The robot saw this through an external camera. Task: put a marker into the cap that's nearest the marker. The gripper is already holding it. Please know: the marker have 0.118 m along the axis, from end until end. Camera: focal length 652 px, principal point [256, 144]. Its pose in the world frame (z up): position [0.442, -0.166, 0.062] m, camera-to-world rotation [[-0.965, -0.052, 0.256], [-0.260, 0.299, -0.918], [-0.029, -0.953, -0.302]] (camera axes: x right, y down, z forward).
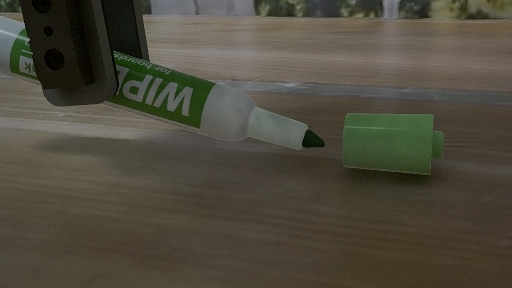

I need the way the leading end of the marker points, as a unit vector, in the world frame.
[-0.97, 0.00, -0.25]
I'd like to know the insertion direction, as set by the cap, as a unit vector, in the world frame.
[-1.00, 0.00, 0.00]
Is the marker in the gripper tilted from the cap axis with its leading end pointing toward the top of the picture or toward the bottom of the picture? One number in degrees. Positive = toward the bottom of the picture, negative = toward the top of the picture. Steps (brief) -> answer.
Leading end at [325, 144]
50 mm back along its center line: [168, 96]
If it were straight, that would be at [166, 135]
The difference has a component of 38.4 px toward the top of the picture
At about 3.24 px/mm, that's 38.4 / 3.24 = 11.9 mm
Its back end leans asin(11.9 / 50) = 14° that way, so its leading end points toward the bottom of the picture
So: +14
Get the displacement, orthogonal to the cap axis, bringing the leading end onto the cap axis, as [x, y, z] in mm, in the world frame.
[0.0, 0.0, 1.7]
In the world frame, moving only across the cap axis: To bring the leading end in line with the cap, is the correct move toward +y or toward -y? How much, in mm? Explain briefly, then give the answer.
Move toward the bottom of the picture ≈ -1.7 mm, along [0.00, 0.30, -0.95]
Move further from the camera ≈ -0.5 mm, along [0.00, -0.95, -0.30]
y: -1.7 × 0.3 + -0.5 × -0.95 = 0.0 mm
So: 0.0 mm
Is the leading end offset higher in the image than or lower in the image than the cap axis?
lower
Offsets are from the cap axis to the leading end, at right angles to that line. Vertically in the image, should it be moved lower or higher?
Higher
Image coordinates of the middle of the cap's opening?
[346, 140]
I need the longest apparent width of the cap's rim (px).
46
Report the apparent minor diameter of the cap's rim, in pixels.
6
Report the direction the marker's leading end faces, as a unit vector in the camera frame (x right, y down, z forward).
[0.94, 0.29, -0.17]
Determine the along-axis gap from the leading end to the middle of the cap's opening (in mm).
6.0
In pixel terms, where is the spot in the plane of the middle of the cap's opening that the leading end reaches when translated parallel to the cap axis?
[345, 145]
